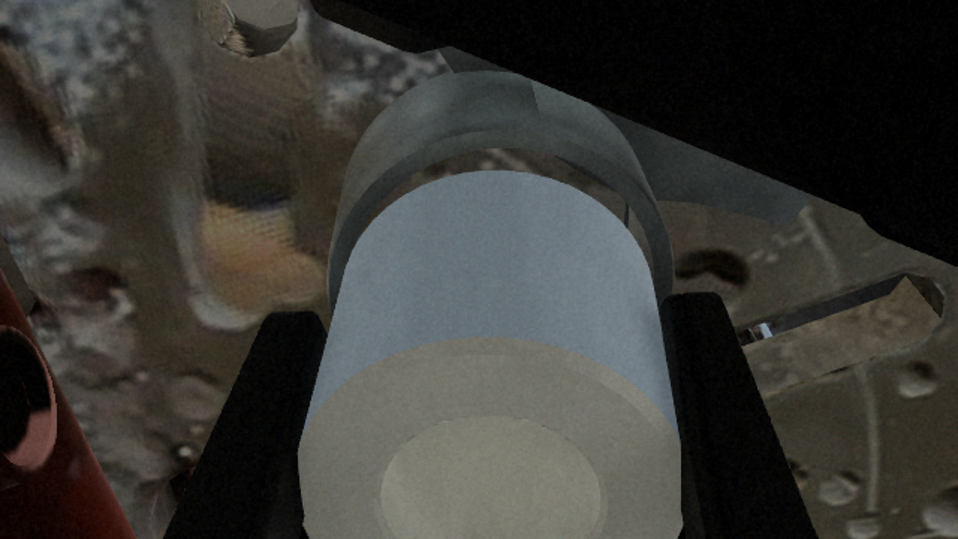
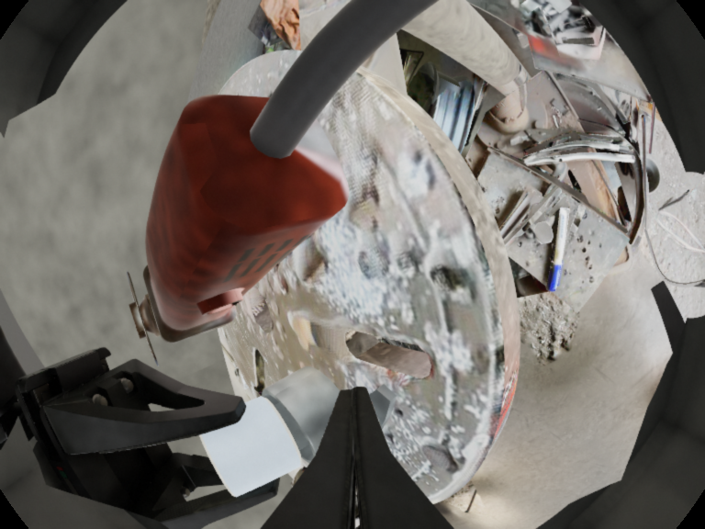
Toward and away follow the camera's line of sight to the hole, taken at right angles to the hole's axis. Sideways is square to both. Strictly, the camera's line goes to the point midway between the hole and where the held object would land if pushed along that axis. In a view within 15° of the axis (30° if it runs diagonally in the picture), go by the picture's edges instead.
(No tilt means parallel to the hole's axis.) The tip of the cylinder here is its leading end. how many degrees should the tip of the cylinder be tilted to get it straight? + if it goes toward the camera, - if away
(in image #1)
-4°

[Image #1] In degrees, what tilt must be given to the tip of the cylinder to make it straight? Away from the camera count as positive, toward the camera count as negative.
+4°

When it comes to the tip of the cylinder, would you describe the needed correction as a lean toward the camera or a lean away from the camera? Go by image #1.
Away

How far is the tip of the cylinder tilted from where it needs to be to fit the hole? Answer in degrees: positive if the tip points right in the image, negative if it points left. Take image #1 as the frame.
+4°

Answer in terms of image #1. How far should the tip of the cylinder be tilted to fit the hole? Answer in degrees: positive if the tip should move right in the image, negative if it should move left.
-4°

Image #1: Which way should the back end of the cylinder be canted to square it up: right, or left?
It should be canted right.
